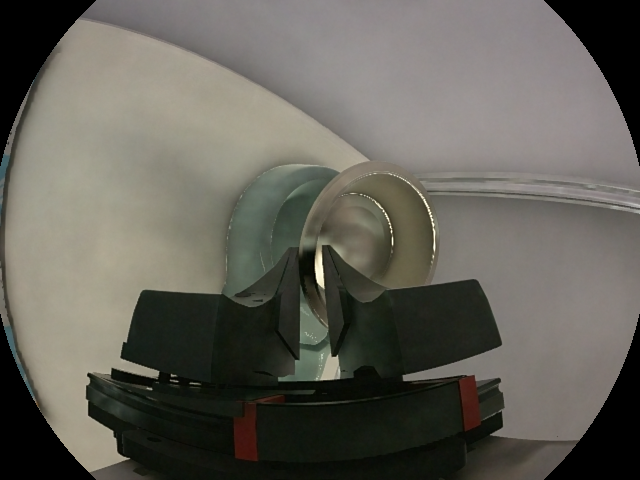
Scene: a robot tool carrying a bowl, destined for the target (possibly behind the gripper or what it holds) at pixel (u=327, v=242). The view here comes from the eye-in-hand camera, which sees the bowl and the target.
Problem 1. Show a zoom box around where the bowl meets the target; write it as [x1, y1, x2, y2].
[210, 130, 450, 370]
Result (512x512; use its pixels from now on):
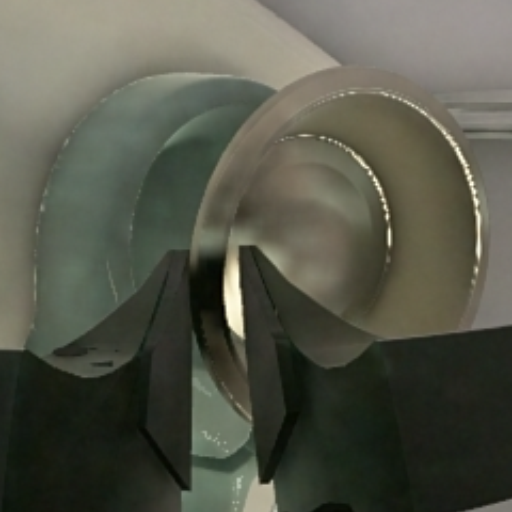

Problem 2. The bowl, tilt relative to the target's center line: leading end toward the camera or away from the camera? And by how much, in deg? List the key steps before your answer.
Leading end at (307, 249)
30 mm back along its center line: (354, 260)
If it were straight, that would be at (368, 259)
The difference has a component of 11.4 px toward the camera
At about 1.52 px/mm, that's 11.4 / 1.52 = 7.5 mm
Its back end leans asin(7.5 / 30) = 14° that way, so its leading end points away from the camera
Final answer: 14° away

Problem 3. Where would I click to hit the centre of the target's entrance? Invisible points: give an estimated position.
(251, 240)

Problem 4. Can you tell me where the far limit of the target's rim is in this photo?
(333, 254)

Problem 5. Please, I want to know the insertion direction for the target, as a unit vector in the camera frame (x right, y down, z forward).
[-0.65, -0.11, 0.76]

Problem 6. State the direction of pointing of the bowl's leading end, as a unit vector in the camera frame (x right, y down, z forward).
[-0.43, -0.11, 0.90]
